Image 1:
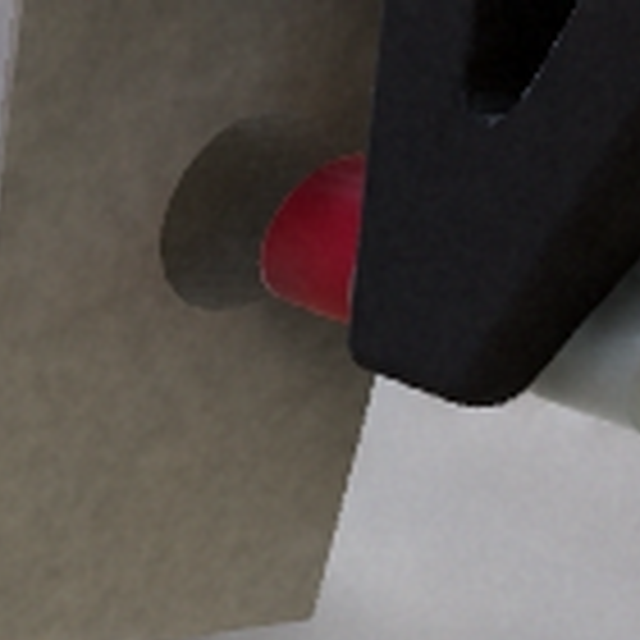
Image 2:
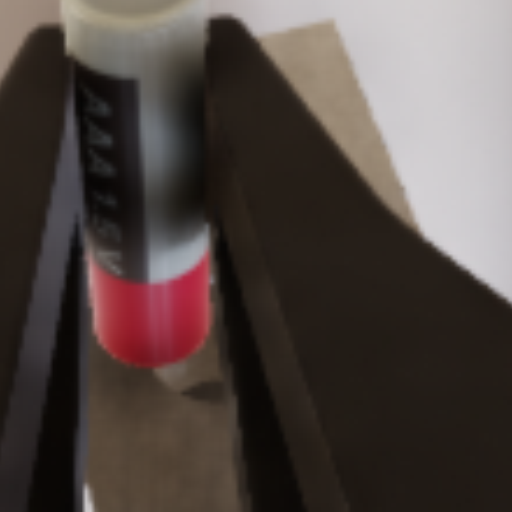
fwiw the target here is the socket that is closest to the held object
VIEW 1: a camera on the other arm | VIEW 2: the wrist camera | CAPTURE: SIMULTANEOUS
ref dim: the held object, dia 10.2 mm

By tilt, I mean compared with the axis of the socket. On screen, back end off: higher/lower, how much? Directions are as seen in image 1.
Lower, 9°
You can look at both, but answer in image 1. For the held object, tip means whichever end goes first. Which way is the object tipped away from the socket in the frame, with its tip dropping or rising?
rising
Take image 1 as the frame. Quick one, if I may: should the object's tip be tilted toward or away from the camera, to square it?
Toward
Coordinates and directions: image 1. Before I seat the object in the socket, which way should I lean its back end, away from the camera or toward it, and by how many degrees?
Away from the camera, by 2 degrees.
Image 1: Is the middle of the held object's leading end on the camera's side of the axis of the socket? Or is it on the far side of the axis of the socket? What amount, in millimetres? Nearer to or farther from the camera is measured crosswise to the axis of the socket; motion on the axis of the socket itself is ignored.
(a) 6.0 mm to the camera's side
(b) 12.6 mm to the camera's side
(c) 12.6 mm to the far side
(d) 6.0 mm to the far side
d
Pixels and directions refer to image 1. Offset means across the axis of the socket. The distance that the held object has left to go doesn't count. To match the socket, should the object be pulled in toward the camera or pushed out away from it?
Pulled in
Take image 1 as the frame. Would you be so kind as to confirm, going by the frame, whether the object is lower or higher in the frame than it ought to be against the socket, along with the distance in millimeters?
Lower, 1.2 mm
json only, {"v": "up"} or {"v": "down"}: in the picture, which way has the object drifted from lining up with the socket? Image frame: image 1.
{"v": "down"}
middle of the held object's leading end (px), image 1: (318, 227)
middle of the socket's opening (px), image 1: (247, 213)
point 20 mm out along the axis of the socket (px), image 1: (420, 203)
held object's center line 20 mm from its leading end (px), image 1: (474, 272)
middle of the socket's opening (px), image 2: (221, 336)
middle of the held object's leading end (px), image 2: (153, 331)
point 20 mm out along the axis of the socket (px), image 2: (220, 233)
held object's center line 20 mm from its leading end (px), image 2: (145, 197)
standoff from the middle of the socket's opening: 0.4 mm
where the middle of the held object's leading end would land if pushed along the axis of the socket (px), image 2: (153, 333)
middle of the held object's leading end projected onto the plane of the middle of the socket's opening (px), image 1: (315, 227)
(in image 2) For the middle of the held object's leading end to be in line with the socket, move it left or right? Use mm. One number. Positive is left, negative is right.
-6.1
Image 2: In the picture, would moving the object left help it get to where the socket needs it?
No
